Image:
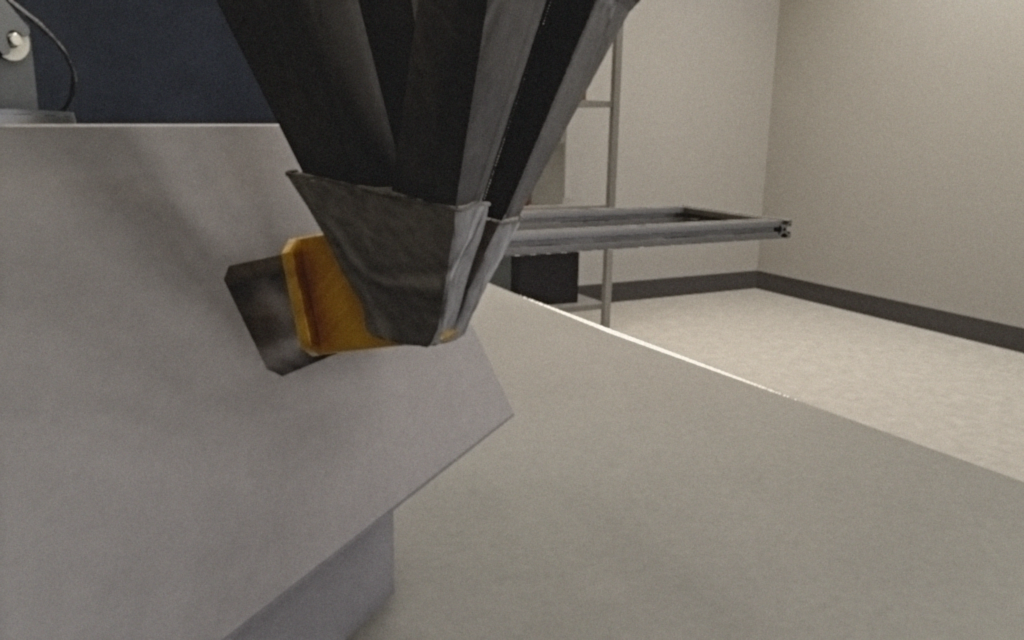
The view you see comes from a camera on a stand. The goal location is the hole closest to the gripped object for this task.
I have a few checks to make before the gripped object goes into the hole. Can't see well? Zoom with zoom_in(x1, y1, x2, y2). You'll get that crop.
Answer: zoom_in(130, 150, 480, 500)
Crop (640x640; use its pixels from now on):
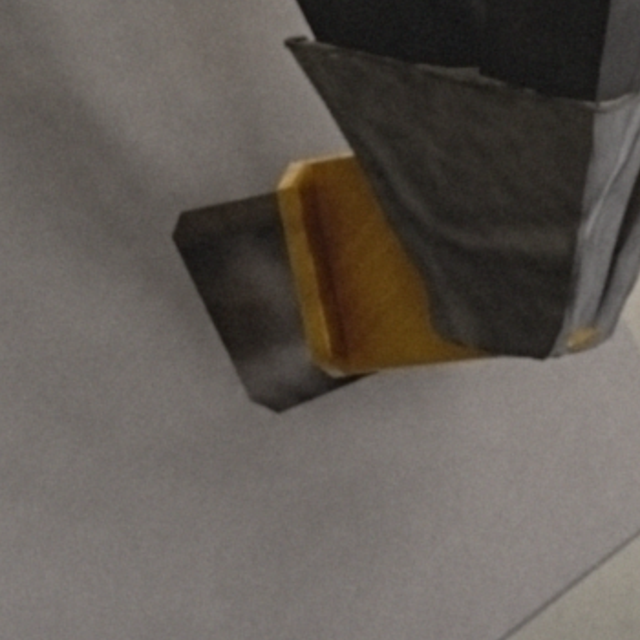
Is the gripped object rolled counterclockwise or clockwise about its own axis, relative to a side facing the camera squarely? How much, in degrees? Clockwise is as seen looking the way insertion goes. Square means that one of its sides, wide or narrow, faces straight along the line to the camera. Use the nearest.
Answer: Counterclockwise, 4 degrees
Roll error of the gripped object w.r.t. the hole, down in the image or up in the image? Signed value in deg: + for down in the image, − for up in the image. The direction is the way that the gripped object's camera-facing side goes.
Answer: -1
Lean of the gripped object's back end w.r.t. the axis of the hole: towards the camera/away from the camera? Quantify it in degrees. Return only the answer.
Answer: Away, 1 degree
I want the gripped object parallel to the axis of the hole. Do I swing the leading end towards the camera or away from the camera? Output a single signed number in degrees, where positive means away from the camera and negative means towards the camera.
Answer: 1
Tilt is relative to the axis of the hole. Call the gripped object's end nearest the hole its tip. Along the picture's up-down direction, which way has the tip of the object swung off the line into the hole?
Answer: Upward
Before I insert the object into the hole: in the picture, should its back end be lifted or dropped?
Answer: Lifted
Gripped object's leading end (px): (400, 246)
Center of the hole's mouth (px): (334, 280)
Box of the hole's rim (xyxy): [160, 165, 474, 421]
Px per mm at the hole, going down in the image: 11.0
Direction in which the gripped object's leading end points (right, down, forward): [-0.92, 0.11, 0.38]
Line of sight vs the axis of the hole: 52 degrees
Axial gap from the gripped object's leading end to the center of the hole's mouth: 8.1 mm
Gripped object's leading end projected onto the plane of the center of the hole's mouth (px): (335, 281)
